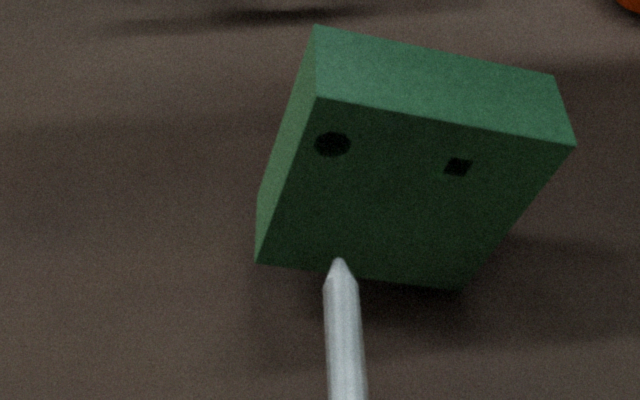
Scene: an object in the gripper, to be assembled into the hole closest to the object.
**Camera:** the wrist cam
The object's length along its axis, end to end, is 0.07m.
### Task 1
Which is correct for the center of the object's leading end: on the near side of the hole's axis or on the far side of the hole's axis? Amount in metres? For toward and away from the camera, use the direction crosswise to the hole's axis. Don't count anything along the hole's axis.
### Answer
0.0027 m to the far side
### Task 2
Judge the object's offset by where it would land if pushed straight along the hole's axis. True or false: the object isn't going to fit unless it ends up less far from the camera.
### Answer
True
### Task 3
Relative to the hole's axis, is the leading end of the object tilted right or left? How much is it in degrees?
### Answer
1° left
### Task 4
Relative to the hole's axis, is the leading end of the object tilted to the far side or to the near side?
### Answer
Far side
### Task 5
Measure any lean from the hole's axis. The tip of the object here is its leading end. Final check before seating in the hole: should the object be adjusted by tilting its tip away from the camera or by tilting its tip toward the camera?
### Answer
It should be adjusted by tilting its tip 4° toward the camera.
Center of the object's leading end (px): (338, 260)
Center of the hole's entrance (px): (332, 144)
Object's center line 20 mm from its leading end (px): (344, 338)
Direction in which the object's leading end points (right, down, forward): [-0.04, -0.72, 0.69]
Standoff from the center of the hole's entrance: 0.0322 m
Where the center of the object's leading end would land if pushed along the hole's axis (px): (333, 152)
